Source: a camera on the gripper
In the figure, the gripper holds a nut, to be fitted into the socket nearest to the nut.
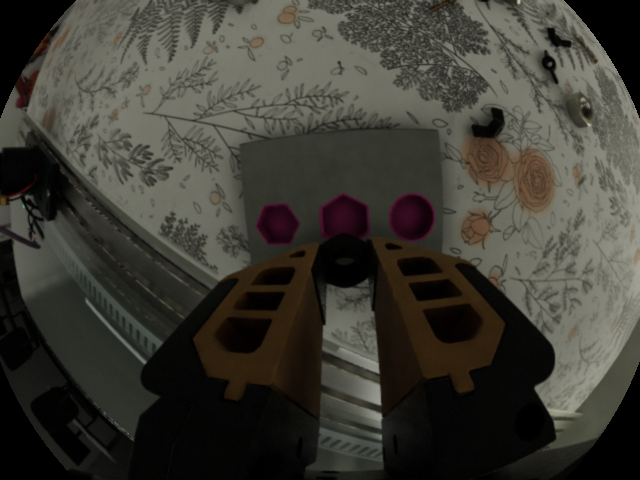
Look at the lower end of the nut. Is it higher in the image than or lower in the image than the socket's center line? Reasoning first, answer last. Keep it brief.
Leading end at (344, 253), socket at (344, 220)
Gap along the axis ≈ 17.2 mm
Pushed straight in, it lands at (344, 243)
Its miss has a component of 22.4 px toward the bottom of the picture
Scale that way ≈ 2.15 px/mm
Offset = 22.4 / 2.15 = 10.4 mm
=> lower
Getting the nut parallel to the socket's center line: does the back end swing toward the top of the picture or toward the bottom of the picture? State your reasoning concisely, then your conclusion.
Leading end at (344, 253)
10 mm back along its center line: (344, 270)
If it were straight, that would be at (343, 260)
The difference has a component of 9.8 px toward the bottom of the picture
At about 2.68 px/mm, that's 9.8 / 2.68 = 3.7 mm
Its back end leans asin(3.7 / 10) = 22° that way, so its leading end points toward the top of the picture
=> up
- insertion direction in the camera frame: [0.12, -0.21, 0.97]
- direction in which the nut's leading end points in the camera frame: [0.05, -0.56, 0.83]
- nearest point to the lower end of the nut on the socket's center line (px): (343, 226)
